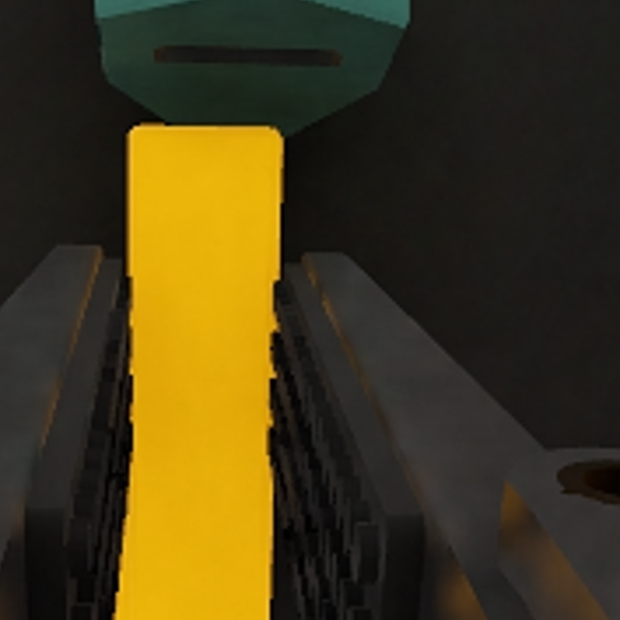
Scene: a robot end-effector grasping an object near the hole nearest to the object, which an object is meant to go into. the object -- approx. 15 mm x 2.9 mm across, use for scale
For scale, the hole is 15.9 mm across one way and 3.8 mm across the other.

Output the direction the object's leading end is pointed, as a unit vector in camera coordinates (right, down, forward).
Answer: [0.03, -0.97, -0.23]
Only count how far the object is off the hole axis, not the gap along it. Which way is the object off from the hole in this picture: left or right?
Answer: left
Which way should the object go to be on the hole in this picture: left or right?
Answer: right
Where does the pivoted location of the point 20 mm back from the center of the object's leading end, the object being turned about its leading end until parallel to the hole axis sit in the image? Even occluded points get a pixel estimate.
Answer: [206, 334]
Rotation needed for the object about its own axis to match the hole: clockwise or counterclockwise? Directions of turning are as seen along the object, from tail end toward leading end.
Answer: Clockwise
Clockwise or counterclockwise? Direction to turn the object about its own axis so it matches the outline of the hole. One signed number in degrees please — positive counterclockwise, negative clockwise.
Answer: -9.4
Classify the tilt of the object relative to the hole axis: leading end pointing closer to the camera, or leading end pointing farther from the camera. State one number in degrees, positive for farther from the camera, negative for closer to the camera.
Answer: -9.2
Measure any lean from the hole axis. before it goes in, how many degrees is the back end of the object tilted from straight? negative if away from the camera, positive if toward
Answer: -9.2°
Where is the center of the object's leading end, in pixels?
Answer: [205, 127]
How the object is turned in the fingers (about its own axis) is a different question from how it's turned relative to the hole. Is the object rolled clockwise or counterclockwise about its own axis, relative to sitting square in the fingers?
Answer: Counterclockwise
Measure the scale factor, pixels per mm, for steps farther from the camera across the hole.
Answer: 4.0
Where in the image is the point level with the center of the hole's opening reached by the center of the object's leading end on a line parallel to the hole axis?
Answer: [204, 80]
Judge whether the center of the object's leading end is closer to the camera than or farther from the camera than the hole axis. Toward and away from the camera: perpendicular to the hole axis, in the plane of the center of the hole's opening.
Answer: Farther
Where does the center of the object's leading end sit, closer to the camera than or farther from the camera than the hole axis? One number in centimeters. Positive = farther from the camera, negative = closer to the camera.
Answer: 0.66
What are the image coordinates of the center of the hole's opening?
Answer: [248, 55]
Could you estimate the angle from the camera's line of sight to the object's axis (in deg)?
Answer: 82.2
